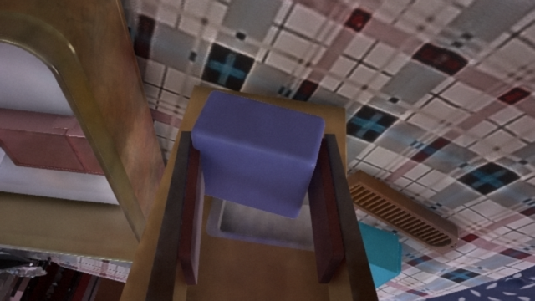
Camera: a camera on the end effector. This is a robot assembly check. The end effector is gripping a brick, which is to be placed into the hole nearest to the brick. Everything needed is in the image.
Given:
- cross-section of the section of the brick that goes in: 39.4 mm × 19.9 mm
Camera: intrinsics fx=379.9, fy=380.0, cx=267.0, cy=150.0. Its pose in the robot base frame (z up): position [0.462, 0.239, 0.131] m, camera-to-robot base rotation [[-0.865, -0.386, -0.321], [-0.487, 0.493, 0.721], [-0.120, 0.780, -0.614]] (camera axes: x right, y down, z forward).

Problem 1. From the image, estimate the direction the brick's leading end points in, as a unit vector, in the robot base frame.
[-0.42, 0.91, -0.06]
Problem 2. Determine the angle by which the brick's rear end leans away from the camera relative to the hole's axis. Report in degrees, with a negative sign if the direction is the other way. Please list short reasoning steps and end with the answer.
If it were straight, the brick would be seen about 32° from end-on
It's seen about 29° from end-on
Its rear end leans 32 - 29 = 3° toward the camera, so its leading end points away from the camera
Answer: -3
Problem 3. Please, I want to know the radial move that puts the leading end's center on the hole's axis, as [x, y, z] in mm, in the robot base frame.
[-8.5, -3.8, 0.0]
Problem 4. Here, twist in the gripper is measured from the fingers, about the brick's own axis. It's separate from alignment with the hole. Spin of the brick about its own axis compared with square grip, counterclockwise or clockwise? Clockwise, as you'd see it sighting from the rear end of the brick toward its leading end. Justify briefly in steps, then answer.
Across its leading end, its midline runs from (207,173) to (302,199)
Square in the fingers, that would run from (204,186) to (302,187)
So it's rolled about 17° clockwise
Answer: Clockwise
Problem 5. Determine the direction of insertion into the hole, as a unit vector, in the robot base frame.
[-0.41, 0.91, 0.00]
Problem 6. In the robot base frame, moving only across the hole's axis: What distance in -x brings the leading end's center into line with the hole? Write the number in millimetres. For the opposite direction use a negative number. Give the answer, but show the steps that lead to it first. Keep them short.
Move right ≈ 9.4 mm, along [-0.91, -0.41, 0.02]
Move away from the camera ≈ 0.2 mm, along [-0.02, -0.01, -1.00]
x: 9.4 × -0.91 + 0.2 × -0.02 = -8.6 mm
Answer: +8.6
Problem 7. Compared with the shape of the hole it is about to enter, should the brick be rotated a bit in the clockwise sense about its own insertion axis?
No
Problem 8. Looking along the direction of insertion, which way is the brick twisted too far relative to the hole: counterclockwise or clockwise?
clockwise
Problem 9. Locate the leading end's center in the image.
(254,186)
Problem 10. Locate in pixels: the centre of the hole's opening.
(273,212)
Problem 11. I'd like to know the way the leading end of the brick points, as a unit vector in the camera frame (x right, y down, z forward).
[-0.07, 0.56, 0.82]
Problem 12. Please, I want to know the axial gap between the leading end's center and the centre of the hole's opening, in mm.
18.1 mm
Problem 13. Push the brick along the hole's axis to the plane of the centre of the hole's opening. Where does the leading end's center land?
(251,208)
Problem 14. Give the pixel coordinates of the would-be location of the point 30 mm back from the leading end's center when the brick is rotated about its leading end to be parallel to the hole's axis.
(260,138)
